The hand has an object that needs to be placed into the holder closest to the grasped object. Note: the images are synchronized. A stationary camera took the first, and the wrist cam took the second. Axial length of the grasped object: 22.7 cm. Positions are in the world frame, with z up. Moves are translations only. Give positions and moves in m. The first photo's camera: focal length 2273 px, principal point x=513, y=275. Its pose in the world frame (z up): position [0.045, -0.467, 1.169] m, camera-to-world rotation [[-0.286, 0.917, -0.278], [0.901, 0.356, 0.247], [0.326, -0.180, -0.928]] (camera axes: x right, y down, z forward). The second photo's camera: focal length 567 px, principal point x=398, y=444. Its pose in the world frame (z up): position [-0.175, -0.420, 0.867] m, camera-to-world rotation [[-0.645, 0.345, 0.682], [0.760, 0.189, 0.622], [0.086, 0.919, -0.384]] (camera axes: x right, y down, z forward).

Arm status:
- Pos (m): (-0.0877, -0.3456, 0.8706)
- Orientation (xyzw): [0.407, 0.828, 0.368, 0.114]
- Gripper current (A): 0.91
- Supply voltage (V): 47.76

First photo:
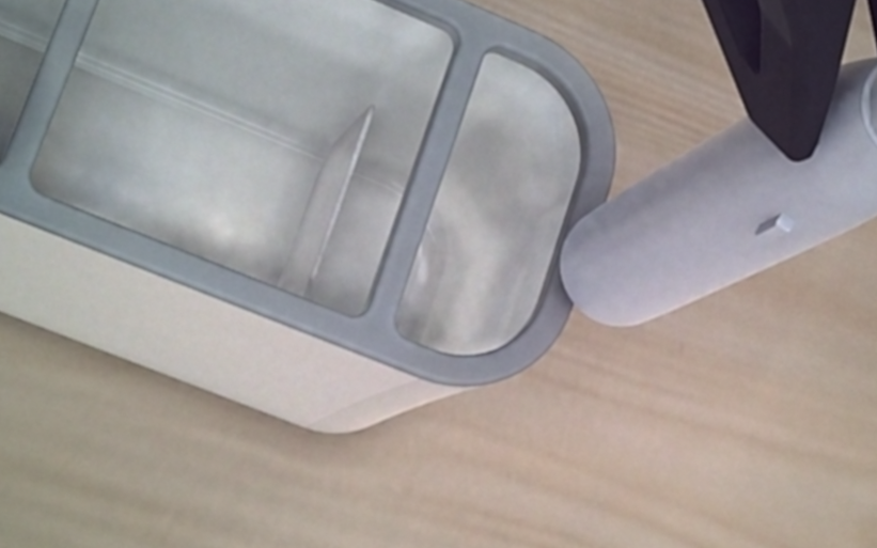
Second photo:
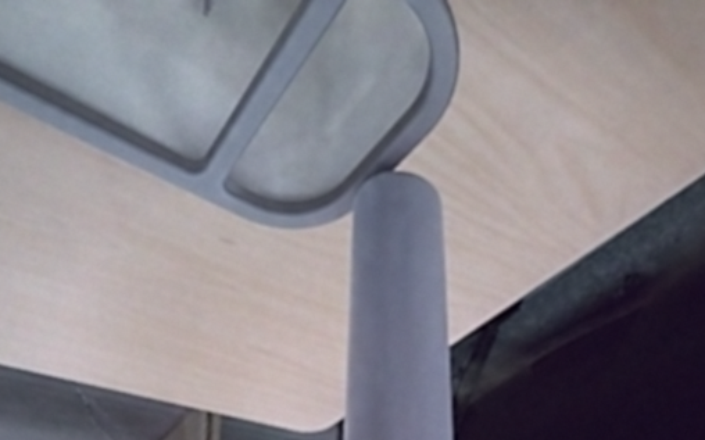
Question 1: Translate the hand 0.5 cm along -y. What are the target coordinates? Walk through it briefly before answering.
Now at (-0.0877, -0.3456, 0.8706)
Move by (0.0000, -0.0050, 0.0000)
x: -0.0877 + 0.0000 = -0.0877
y: -0.3456 - 0.0050 = -0.3506
z: 0.8706 + 0.0000 = 0.8706
Answer: (-0.0877, -0.3506, 0.8706)
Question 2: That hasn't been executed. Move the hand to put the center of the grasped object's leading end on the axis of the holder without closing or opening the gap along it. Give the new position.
(-0.0922, -0.3703, 0.8706)
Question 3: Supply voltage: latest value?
47.76 V
